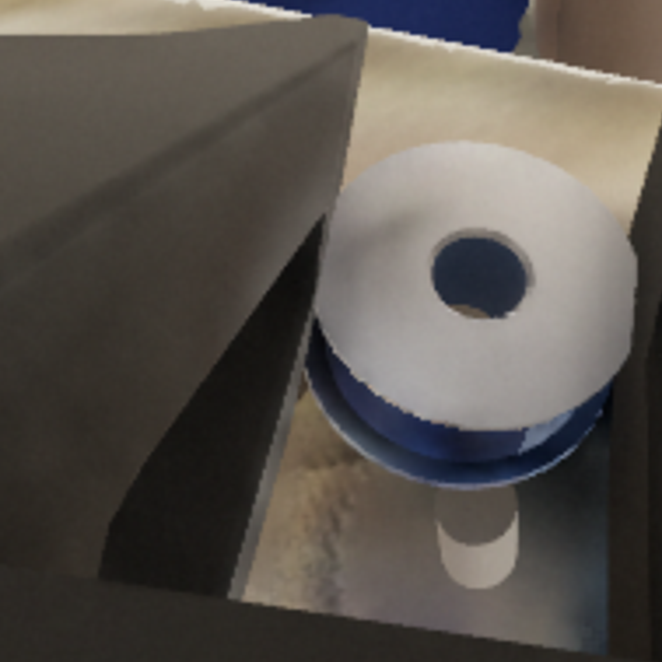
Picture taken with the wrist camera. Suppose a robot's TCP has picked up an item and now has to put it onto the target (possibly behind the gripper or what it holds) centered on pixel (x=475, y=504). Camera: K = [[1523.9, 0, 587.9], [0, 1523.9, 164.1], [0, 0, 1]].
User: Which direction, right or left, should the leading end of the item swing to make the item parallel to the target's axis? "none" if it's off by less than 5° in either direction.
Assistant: right

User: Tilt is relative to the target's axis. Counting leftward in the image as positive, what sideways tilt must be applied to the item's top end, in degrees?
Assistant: 11°
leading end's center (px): x=459, y=343

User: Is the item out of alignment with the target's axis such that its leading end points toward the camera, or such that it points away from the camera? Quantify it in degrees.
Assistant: 7° toward

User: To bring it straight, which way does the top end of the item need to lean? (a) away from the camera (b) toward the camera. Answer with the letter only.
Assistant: b

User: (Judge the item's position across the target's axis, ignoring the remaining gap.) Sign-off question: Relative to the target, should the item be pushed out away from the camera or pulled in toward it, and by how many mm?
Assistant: In toward the camera, 9.4 mm

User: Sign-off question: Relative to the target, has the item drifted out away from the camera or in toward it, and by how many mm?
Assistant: Out away from the camera, 9.4 mm
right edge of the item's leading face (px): x=610, y=344
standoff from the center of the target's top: 5.7 mm
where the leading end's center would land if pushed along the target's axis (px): x=461, y=374
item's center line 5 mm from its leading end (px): x=471, y=305

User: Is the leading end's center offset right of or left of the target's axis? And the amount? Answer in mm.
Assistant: 0.3 mm left
